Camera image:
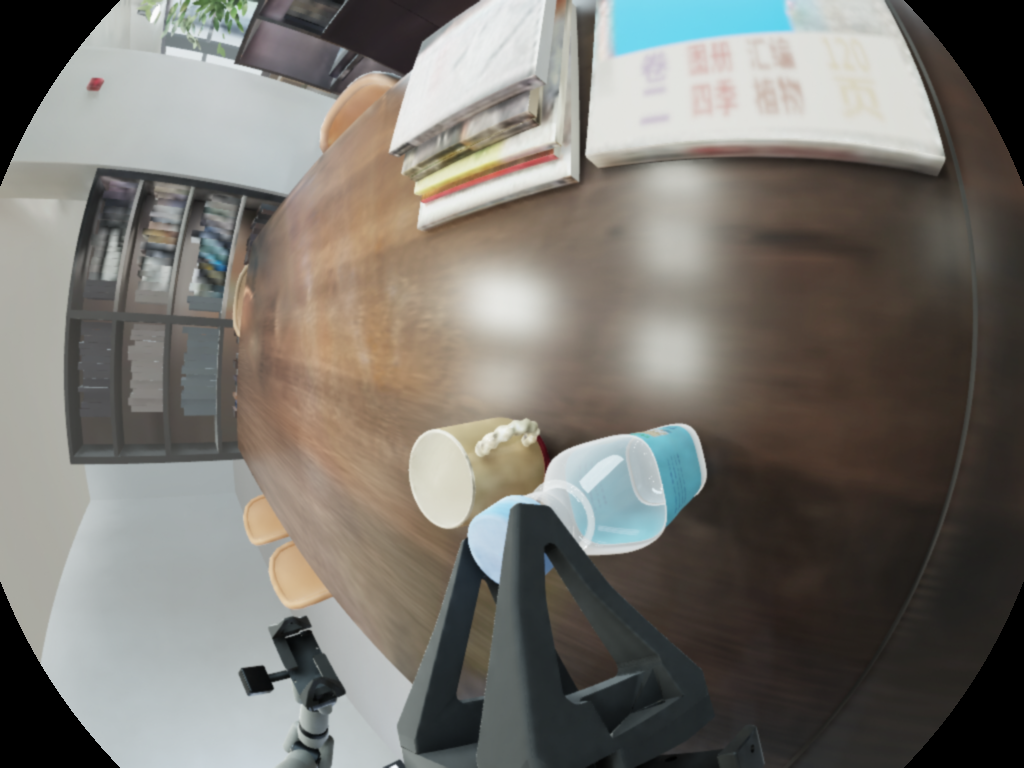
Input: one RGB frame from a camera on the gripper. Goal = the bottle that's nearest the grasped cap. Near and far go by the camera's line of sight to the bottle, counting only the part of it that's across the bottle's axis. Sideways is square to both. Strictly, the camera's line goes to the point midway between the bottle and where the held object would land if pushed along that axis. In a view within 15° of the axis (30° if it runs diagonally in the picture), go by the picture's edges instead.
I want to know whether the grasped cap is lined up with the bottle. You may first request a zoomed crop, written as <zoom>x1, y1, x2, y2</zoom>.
<zoom>430, 440, 580, 590</zoom>
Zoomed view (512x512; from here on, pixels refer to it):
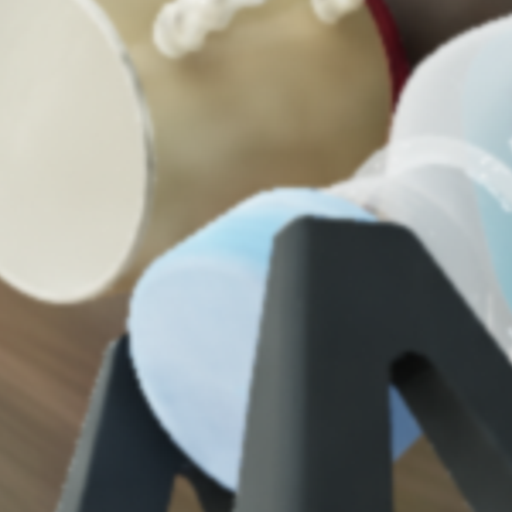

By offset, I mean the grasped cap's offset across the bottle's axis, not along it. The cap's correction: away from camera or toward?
Away from the camera.

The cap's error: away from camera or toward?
Toward the camera.

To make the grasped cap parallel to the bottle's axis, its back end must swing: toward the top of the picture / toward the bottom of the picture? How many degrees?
Up, 12°

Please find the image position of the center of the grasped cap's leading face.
(332, 317)

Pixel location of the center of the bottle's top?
(354, 308)

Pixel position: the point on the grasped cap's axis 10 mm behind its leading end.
(275, 363)

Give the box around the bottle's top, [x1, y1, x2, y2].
[261, 188, 458, 423]

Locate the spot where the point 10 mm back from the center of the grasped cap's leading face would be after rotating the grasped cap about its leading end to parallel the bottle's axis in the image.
(267, 344)
